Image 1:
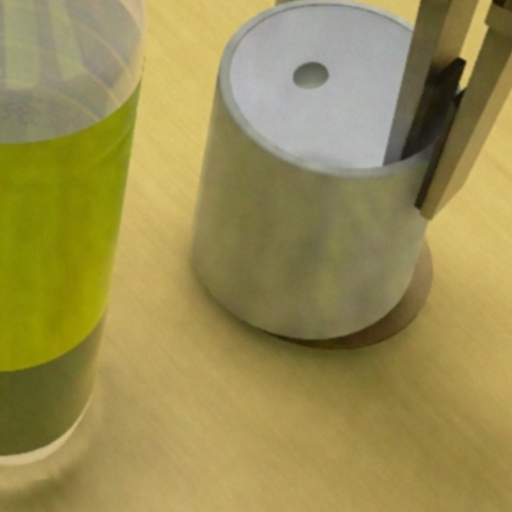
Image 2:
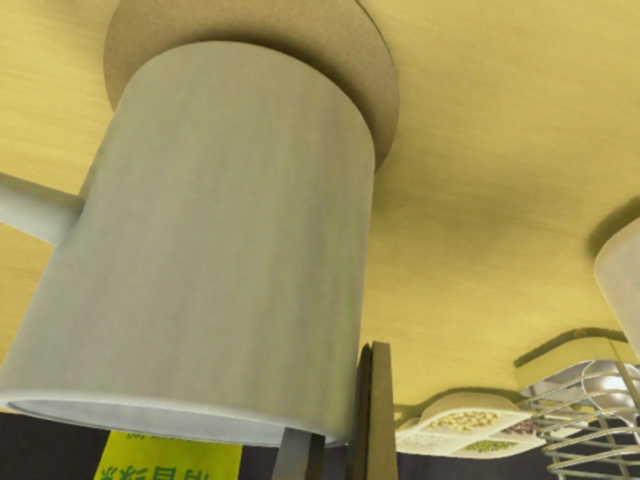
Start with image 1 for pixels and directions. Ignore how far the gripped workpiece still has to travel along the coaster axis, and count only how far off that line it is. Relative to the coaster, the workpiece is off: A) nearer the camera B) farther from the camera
A

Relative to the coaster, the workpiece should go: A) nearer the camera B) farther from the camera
B

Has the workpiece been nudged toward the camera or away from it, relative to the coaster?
Toward it

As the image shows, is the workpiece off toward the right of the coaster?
No

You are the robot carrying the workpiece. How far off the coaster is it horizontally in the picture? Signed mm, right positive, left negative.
-5 mm

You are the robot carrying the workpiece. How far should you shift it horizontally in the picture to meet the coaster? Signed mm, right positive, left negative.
+5 mm

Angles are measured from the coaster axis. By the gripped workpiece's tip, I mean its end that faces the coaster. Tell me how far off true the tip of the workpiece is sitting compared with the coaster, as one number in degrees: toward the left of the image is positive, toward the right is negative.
-4.8°

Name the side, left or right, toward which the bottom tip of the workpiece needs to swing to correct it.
left

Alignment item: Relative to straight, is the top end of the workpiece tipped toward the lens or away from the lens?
The top end is tipped 6.8° toward the lens.

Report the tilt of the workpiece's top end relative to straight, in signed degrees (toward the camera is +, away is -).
+6.8°

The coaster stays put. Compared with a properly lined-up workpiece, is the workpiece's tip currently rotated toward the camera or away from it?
The tip is rotated 6.8° away from the camera.
